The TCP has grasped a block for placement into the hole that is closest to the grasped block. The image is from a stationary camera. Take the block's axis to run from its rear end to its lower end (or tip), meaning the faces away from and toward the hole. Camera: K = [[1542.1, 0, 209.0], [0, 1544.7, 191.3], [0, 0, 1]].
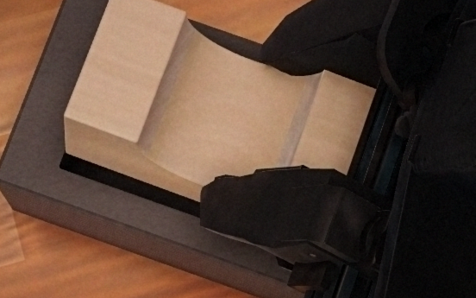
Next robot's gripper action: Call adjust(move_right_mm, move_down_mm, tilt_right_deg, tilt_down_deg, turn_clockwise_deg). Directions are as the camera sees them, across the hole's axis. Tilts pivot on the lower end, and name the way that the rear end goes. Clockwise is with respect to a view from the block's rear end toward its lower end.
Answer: adjust(0.3, 0.1, -4, 2, 0)
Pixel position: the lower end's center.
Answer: (220, 140)
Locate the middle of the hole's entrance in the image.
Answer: (221, 147)
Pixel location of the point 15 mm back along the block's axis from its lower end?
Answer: (226, 121)
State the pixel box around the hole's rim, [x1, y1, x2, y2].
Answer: [58, 32, 382, 265]
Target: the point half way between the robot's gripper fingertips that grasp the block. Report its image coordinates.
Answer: (274, 143)
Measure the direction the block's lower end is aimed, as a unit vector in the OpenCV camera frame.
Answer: [-0.08, 0.22, 0.97]
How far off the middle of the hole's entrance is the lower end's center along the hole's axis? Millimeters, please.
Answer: Hard to tell from nearly end-on: probably 0 to 13 mm. A side view would settle it.
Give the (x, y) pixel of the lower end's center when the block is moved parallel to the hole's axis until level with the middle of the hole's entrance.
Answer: (219, 147)
